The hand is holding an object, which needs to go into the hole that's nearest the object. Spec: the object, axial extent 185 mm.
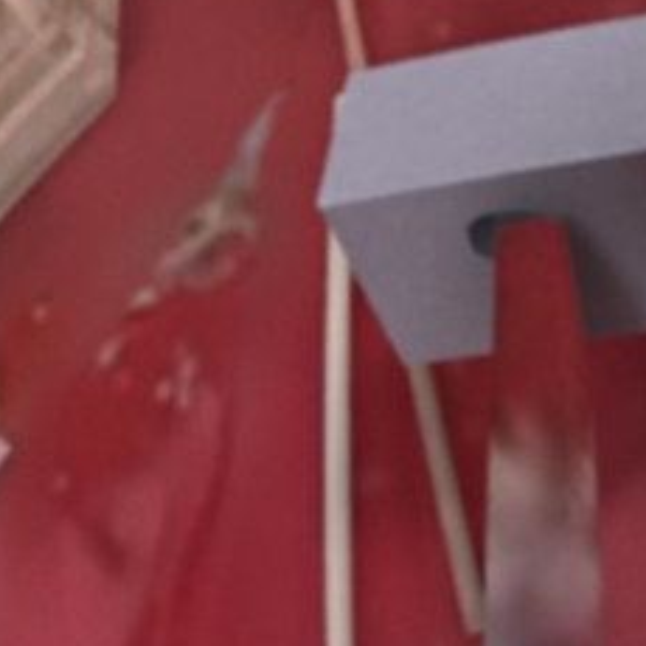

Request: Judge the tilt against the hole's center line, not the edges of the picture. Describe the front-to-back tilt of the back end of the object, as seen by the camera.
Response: Leaning away from the camera
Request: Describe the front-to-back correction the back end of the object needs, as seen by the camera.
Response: Leaning toward the camera
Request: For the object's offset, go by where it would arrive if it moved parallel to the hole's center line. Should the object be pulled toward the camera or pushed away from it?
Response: pushed
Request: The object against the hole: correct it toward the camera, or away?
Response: away
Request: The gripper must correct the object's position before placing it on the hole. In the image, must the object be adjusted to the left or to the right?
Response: To the left
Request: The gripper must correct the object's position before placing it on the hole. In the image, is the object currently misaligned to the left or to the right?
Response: To the right
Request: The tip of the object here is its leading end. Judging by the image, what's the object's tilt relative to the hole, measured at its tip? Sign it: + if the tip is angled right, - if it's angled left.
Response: -2.8°
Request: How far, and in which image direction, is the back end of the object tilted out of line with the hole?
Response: 2.8° to the right
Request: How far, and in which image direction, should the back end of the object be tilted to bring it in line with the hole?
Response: 2.8° to the left
